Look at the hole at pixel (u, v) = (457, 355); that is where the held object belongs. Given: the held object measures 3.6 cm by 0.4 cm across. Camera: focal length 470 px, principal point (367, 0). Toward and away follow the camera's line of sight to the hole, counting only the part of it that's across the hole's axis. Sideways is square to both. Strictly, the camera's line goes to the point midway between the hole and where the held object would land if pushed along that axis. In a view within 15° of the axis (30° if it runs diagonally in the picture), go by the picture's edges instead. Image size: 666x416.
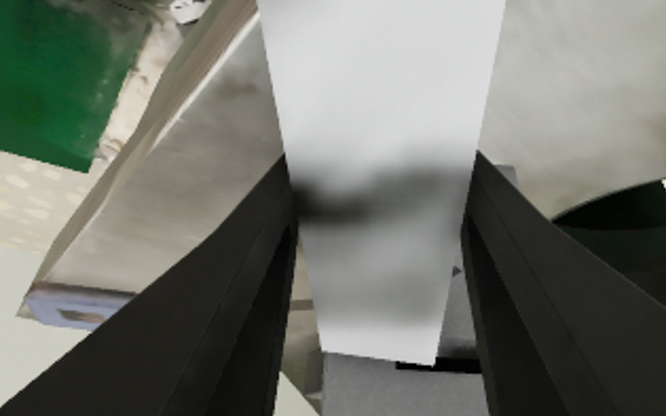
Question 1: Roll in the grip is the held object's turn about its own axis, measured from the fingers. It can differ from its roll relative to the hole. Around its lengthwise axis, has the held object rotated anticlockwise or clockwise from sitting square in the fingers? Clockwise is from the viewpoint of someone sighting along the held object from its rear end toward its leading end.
clockwise
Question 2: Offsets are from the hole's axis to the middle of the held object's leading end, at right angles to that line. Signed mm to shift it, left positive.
-20.7 mm
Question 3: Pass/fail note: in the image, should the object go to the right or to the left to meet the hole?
To the right
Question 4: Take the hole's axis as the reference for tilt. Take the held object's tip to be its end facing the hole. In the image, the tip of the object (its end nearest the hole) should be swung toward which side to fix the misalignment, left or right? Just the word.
left
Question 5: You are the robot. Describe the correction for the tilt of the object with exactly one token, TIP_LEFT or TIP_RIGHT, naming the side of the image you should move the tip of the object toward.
TIP_LEFT
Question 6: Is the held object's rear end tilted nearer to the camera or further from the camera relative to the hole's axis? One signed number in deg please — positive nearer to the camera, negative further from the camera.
-1
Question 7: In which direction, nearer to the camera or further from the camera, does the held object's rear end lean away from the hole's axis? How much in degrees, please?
further, 1 degree
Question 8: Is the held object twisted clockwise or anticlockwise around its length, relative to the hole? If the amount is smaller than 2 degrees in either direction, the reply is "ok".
clockwise
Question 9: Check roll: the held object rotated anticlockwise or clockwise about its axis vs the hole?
clockwise
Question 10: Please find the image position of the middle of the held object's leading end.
(377, 350)
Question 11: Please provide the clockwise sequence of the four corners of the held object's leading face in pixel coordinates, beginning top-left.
(324, 336), (434, 350), (434, 365), (321, 350)
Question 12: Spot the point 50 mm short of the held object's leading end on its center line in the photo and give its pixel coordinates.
(377, 279)
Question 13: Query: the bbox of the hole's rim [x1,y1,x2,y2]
[395, 334, 523, 376]
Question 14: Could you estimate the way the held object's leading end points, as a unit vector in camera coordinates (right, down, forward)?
[0.01, 0.81, 0.59]
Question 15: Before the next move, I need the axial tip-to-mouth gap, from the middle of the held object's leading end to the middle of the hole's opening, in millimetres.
2.0 mm
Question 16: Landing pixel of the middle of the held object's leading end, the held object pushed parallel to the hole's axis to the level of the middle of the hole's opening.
(377, 352)
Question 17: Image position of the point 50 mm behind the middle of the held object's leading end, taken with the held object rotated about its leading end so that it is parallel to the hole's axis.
(397, 300)
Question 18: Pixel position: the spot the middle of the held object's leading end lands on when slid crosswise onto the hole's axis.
(459, 353)
